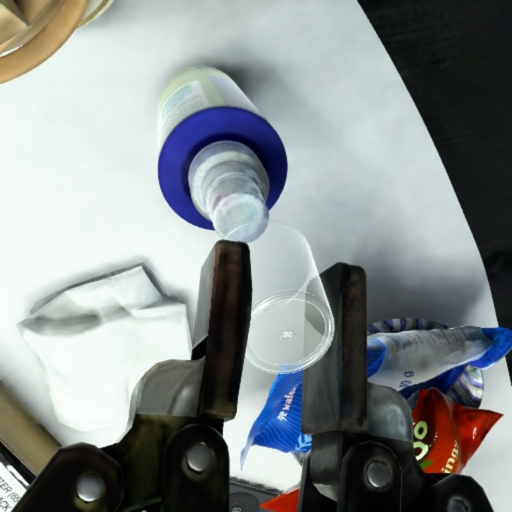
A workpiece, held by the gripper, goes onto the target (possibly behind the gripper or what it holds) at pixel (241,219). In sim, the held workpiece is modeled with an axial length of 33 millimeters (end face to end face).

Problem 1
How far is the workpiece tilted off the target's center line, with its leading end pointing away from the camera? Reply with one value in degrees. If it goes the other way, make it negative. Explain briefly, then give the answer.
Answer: Leading end at (261, 266)
30 mm back along its center line: (285, 327)
If it were straight, that would be at (284, 325)
The difference has a component of 1.7 px farther from the camera
At about 3.87 px/mm, that's 1.7 / 3.87 = 0.4 mm
Its back end leans asin(0.4 / 30) = 1° that way, so its leading end points closer to the camera
So: -1
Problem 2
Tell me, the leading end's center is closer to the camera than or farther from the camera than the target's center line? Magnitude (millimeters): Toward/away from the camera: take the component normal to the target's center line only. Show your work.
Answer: Leading end at (261, 266), target at (241, 219)
Gap along the axis ≈ 29.7 mm
Pushed straight on, it lands at (245, 225)
Its miss has a component of 6.8 px farther from the camera
Scale that way ≈ 2.99 px/mm
Offset = 6.8 / 2.99 = 2.3 mm
So: farther, 2.3 mm
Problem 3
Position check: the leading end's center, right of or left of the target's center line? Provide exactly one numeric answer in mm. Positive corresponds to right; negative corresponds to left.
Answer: +0.5
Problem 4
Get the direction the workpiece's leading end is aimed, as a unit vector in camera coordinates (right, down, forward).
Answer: [-0.16, -0.42, 0.89]
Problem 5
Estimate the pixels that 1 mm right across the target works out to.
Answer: 3.2
